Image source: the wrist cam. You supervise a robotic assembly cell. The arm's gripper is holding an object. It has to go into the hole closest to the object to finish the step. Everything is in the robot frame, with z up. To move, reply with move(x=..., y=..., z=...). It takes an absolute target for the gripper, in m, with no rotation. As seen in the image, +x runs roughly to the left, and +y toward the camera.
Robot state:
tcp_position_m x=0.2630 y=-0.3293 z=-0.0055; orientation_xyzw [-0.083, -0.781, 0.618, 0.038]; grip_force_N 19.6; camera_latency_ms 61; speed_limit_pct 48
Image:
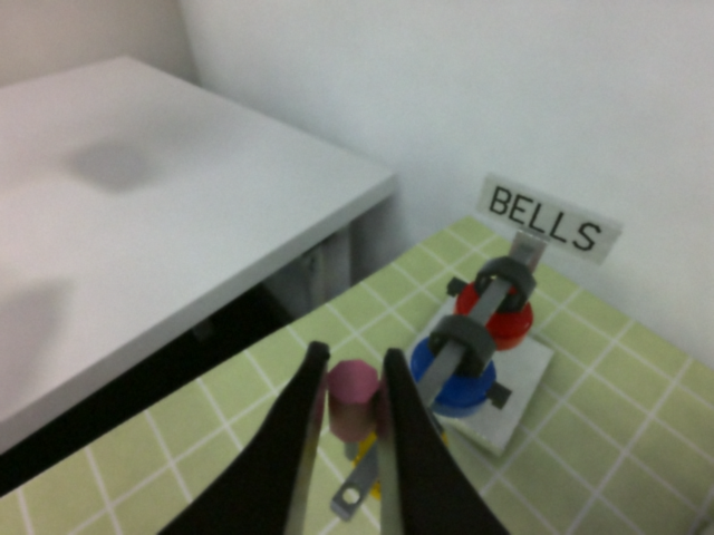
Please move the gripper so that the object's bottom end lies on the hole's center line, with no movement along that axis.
move(x=0.2638, y=-0.3204, z=-0.0055)
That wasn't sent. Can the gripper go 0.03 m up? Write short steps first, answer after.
Now at x=0.2630 y=-0.3293 z=-0.0055
Move by x=0.0000 y=0.0000 z=0.0300
x: 0.2630 + 0.0000 = 0.2630
y: -0.3293 + 0.0000 = -0.3293
z: -0.0055 + 0.0300 = 0.0245
Final answer: move(x=0.2630, y=-0.3293, z=0.0245)
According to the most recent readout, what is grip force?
19.6 N
